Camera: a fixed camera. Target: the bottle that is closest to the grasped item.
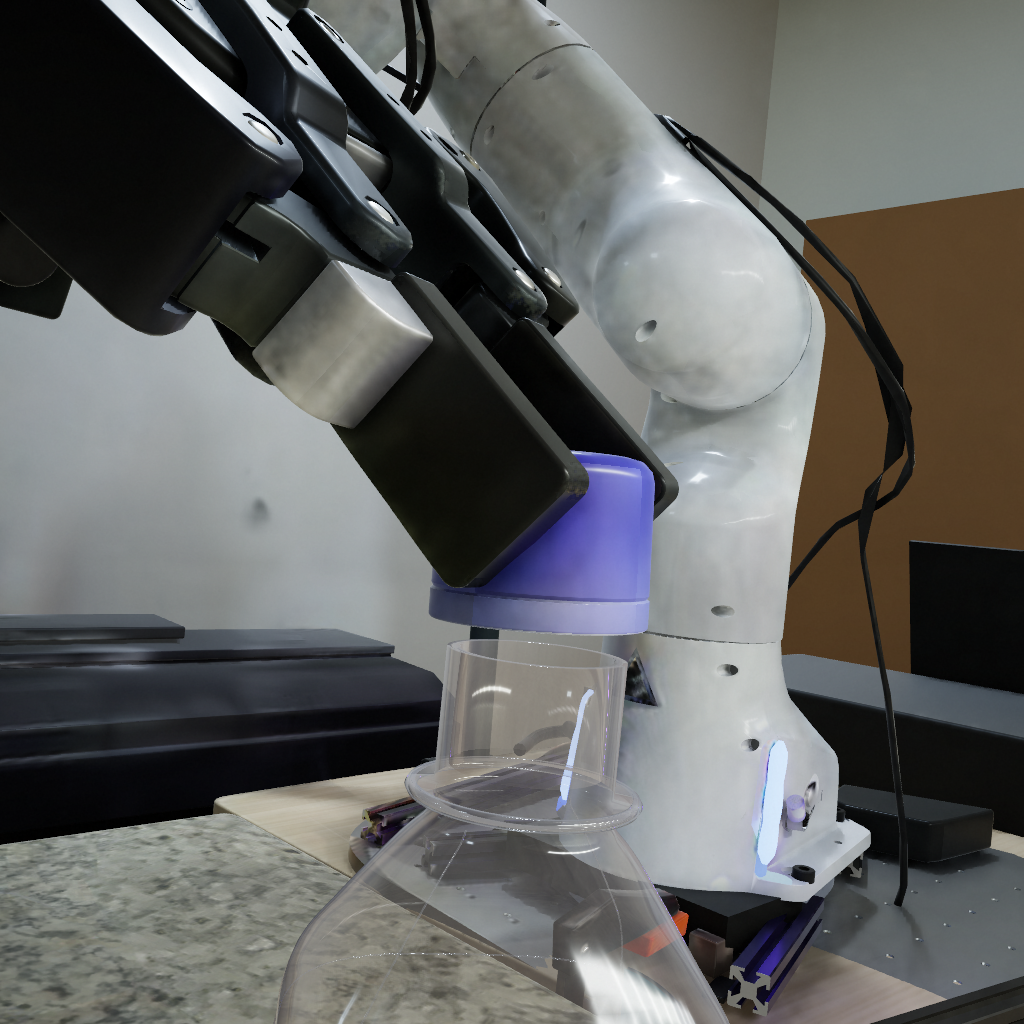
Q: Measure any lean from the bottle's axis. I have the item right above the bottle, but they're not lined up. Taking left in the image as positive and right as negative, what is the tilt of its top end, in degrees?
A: 2°
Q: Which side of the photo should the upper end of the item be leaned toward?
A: The right.
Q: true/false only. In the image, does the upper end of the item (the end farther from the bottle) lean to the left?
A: true
